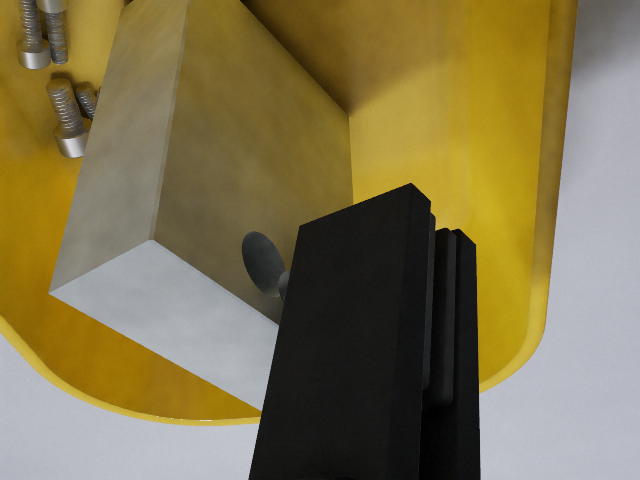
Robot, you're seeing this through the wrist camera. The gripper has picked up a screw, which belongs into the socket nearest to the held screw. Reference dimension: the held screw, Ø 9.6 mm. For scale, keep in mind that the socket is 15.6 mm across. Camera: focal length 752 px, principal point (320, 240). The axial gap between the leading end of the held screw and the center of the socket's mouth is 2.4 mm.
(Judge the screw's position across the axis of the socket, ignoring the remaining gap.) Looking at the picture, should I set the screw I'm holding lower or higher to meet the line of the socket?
higher
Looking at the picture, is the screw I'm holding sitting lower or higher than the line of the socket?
lower
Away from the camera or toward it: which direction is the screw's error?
Away from the camera.
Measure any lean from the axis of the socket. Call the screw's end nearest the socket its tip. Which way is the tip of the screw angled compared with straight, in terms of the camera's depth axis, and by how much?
Away from the camera, 4°
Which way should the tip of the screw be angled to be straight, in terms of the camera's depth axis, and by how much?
Toward the camera, 4°
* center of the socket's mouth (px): (264, 263)
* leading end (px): (291, 292)
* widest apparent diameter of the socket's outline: 70 px
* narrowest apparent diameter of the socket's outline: 37 px
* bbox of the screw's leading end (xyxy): [276, 272, 305, 313]
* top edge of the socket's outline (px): (250, 231)
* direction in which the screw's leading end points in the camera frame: [-0.77, 0.37, 0.51]
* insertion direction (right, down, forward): [-0.81, 0.37, 0.45]
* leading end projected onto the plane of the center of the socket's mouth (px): (282, 296)
